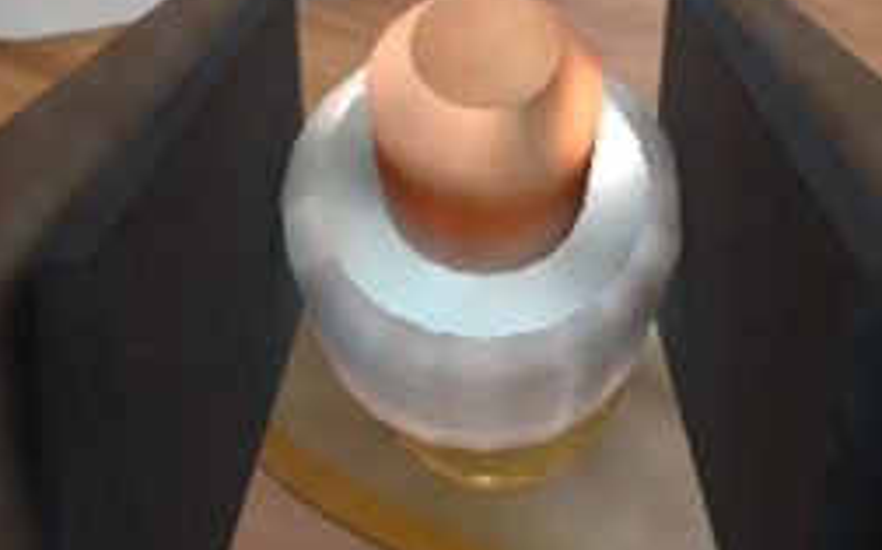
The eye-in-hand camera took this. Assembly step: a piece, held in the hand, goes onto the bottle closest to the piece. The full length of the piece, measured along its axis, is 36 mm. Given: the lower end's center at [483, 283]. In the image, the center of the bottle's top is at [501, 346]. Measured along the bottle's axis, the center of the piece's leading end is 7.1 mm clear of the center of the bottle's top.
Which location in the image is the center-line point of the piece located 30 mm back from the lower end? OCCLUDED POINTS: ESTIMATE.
[484, 101]
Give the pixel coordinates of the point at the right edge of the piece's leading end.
[653, 284]
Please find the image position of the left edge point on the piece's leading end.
[312, 282]
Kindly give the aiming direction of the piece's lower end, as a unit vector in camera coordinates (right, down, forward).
[-0.03, 0.45, 0.89]
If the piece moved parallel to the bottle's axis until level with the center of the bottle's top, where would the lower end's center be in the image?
[482, 301]
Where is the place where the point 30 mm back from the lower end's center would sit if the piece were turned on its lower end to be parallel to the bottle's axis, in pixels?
[492, 169]
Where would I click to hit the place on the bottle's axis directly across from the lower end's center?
[504, 331]
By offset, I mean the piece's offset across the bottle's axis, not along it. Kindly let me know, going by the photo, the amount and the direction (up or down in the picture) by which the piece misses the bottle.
Up, 4.4 mm
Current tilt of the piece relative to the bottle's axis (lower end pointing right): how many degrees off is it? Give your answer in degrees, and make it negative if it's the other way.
+1
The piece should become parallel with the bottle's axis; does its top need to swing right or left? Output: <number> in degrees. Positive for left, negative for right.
-1
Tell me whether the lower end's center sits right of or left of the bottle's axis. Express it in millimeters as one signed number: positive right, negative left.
-1.9
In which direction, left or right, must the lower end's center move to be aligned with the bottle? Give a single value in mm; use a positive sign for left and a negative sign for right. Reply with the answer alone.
-1.9
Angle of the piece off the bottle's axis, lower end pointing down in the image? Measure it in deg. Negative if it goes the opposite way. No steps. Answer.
+9
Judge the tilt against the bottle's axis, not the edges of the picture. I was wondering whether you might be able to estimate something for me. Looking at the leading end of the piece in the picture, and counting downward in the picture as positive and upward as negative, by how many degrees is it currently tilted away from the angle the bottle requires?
+9°
